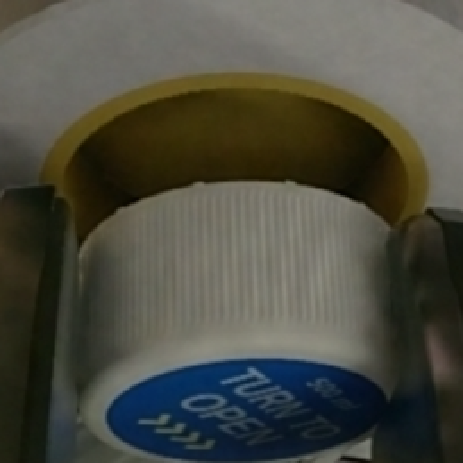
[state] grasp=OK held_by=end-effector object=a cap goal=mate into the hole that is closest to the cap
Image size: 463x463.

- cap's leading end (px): [241, 265]
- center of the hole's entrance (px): [237, 200]
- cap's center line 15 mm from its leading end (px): [248, 413]
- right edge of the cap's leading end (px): [399, 258]
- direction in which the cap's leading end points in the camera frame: [-0.09, -0.89, 0.45]
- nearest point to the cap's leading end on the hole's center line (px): [238, 228]
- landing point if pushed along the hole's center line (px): [240, 238]

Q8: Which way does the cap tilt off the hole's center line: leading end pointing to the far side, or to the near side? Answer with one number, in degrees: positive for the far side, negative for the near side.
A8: -3.2

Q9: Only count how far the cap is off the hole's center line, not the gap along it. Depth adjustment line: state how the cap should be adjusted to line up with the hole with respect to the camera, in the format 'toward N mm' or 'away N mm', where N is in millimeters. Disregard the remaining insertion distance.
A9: toward 6.3 mm

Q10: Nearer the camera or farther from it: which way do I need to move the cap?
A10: Nearer the camera.

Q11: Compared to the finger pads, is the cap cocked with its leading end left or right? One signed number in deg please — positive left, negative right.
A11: +0.5
